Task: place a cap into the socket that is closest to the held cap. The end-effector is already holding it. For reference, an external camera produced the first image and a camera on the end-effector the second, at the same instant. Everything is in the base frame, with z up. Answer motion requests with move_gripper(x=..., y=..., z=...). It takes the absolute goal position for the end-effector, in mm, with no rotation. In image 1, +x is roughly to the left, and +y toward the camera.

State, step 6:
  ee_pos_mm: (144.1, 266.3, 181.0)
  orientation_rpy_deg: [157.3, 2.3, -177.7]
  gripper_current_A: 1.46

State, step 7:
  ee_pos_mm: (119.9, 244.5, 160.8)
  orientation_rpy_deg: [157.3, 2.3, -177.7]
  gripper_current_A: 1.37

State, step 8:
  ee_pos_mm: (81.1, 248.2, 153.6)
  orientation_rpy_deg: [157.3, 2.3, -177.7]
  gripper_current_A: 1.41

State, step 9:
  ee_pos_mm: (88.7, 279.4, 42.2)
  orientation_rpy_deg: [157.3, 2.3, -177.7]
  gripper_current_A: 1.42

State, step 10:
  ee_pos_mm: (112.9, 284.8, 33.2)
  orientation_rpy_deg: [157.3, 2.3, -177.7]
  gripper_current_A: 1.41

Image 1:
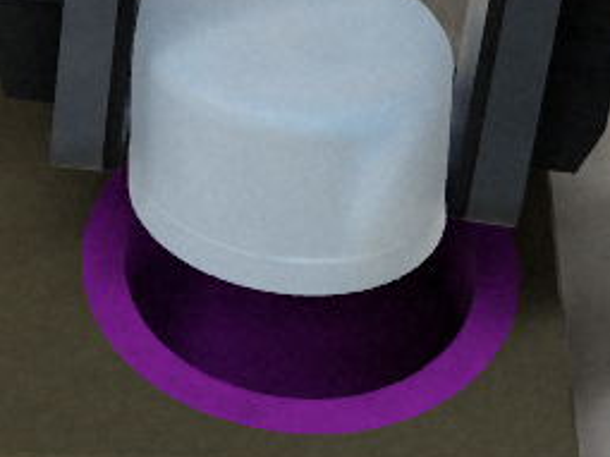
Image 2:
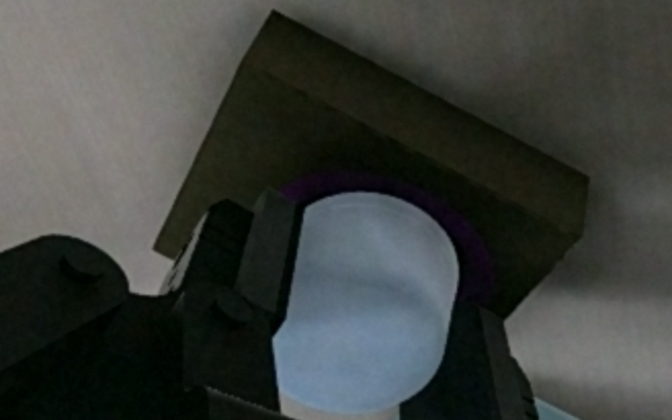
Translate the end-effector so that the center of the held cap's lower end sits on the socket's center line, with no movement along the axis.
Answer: move_gripper(x=110.7, y=288.3, z=33.2)

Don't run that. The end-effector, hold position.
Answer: move_gripper(x=112.9, y=284.8, z=33.2)

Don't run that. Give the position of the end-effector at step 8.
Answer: (81.1, 248.2, 153.6)
